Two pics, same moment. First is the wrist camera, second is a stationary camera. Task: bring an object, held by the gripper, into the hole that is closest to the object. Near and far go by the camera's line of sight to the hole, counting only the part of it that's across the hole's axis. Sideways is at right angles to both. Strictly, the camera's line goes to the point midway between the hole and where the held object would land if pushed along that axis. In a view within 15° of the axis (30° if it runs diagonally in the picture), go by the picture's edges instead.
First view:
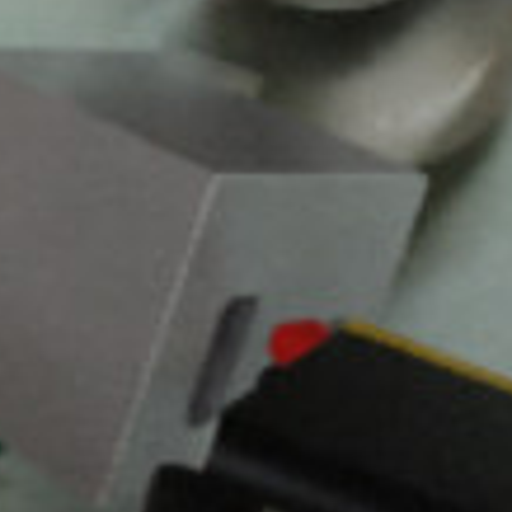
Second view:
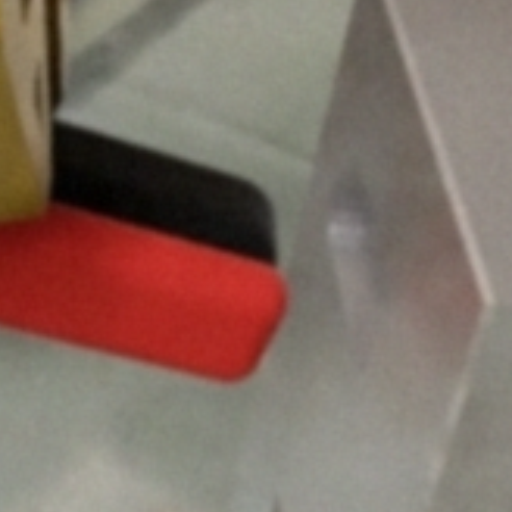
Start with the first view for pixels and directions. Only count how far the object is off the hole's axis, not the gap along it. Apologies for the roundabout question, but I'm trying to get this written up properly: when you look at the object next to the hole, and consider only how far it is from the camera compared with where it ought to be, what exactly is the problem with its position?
It's too far from the camera

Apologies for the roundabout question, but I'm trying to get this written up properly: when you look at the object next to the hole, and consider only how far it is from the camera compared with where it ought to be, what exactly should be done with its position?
Move it closer to the camera

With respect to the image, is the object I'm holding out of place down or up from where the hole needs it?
up

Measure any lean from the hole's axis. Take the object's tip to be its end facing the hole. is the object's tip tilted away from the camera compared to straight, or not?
yes

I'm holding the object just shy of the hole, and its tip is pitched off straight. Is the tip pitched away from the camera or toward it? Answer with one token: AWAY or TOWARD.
AWAY

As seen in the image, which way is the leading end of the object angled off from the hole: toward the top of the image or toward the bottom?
top

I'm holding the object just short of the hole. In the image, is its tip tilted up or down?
Up

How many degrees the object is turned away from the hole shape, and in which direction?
6.4° counterclockwise

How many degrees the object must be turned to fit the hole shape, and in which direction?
6.4° clockwise

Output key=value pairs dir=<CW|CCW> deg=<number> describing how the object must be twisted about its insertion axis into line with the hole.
dir=CW deg=6.4
